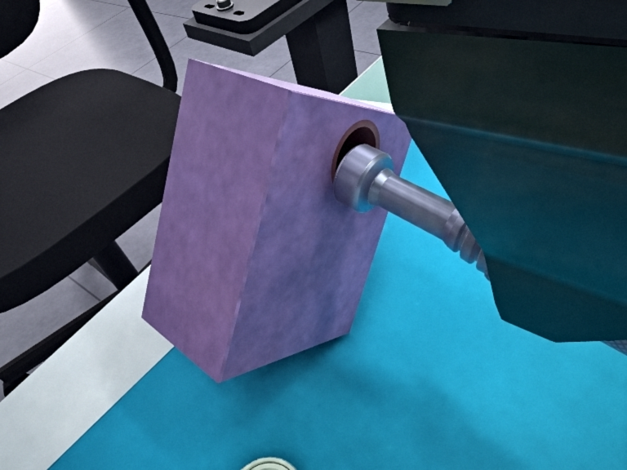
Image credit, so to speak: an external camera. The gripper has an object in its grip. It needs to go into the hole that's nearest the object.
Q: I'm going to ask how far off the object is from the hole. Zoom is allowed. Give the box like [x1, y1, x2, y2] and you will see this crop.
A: [260, 80, 510, 330]
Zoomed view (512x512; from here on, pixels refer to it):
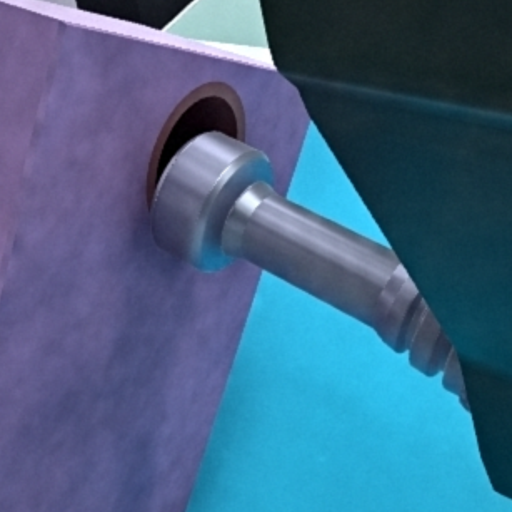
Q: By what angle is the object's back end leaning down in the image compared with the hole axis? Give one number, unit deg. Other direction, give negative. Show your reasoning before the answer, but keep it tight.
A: Leading end at [186, 189]
30 mm back along its center line: [385, 290]
If it were straight, that would be at [386, 270]
The difference has a component of 19.3 px down in the image
At about 8.56 px/mm, that's 19.3 / 8.56 = 2.3 mm
Its back end leans asin(2.3 / 30) = 4° that way, so its leading end points up in the image
Answer: +4
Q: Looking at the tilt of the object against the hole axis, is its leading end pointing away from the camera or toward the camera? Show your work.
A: If it were straight, the object would be seen about 57° from end-on
It's seen about 62° from end-on
Its back end leans 62 - 57 = 5° away from the camera, so its leading end points toward the camera
Answer: toward
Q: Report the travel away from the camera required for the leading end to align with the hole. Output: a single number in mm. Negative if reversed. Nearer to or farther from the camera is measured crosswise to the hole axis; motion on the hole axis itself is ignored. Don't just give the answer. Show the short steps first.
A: Leading end at [186, 189], hole at [198, 160]
Gap along the axis ≈ 2.5 mm
Pushed straight in, it lands at [172, 183]
Its miss has a component of 15.4 px toward the camera
Scale that way ≈ 4.07 px/mm
Offset = 15.4 / 4.07 = 3.8 mm
Answer: +3.8
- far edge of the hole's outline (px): [229, 173]
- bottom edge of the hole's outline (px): [173, 221]
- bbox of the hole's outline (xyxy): [155, 95, 237, 222]
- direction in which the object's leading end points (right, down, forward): [-0.76, -0.46, 0.47]
